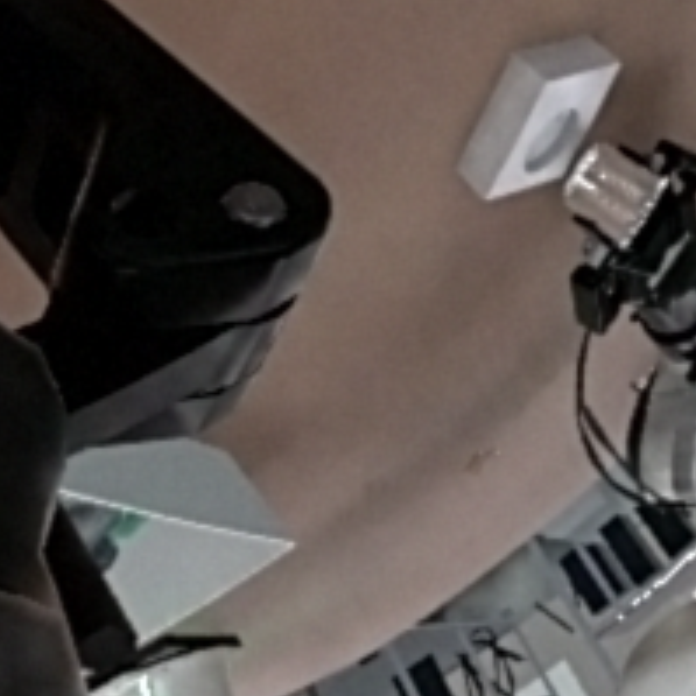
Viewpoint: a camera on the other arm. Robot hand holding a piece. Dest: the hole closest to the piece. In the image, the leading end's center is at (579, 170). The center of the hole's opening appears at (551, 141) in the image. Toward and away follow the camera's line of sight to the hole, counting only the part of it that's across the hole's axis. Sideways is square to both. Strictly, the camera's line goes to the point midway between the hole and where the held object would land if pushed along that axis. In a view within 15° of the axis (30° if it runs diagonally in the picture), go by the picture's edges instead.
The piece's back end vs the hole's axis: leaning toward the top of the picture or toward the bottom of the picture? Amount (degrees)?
up, 9°
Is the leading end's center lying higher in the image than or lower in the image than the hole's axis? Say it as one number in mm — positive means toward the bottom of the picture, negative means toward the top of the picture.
1
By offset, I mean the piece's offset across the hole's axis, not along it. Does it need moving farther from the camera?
No.
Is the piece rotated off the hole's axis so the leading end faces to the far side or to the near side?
near side
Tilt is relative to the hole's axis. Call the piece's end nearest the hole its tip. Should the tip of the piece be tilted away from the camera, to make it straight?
Yes
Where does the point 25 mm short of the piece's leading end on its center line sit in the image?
(607, 188)
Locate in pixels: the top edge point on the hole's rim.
(577, 110)
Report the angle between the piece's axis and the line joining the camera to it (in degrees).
80°
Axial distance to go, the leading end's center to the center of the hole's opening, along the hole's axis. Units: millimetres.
Hard to tell from this far: roughly 0 to 54 mm. A closer look would help.
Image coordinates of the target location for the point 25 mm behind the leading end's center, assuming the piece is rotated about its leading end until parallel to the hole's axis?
(602, 192)
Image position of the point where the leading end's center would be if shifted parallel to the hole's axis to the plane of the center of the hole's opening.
(561, 152)
